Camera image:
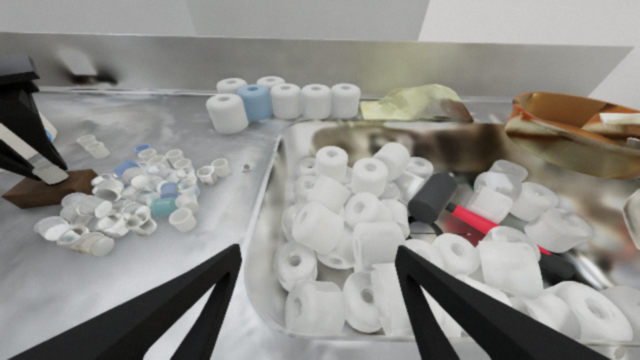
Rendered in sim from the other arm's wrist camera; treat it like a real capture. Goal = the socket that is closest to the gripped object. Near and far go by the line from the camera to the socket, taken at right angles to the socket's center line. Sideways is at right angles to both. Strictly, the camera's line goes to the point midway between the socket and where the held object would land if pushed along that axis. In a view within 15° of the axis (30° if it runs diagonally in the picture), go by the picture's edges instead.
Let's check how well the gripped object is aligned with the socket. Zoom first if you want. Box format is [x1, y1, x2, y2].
[20, 120, 120, 220]
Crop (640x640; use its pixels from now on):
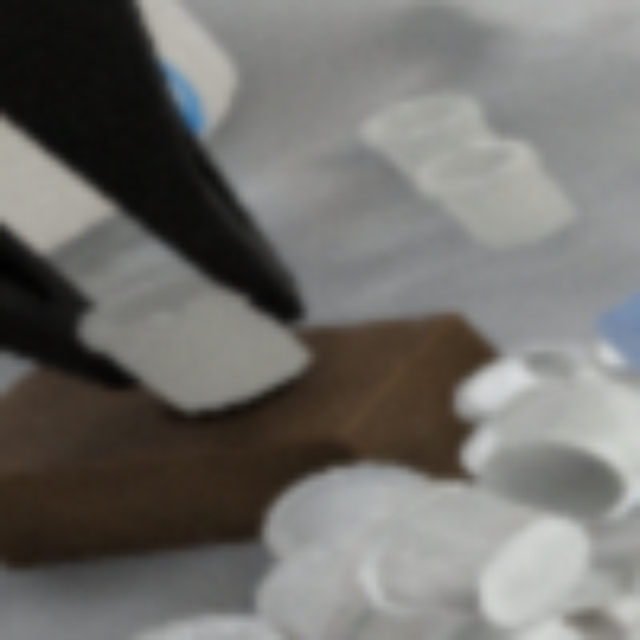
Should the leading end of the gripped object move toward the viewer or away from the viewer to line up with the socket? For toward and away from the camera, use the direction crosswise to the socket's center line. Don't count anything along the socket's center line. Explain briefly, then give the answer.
Lower end at (246, 381), socket at (238, 387)
Gap along the axis ≈ 2.4 mm
Pushed straight in, it lands at (259, 391)
Its miss has a component of 13.8 px toward the viewer
Scale that way ≈ 3.17 px/mm
Offset = 13.8 / 3.17 = 4.4 mm
Answer: Away
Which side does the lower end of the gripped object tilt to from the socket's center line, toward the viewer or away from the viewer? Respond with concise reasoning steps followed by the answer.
If it were straight, the gripped object would be seen about 64° from end-on
It's seen about 72° from end-on
Its upper end leans 72 - 64 = 8° away from the viewer, so its lower end points toward the viewer
Answer: Toward
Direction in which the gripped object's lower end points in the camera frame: [0.08, 0.78, 0.63]
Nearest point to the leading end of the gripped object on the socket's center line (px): (225, 377)
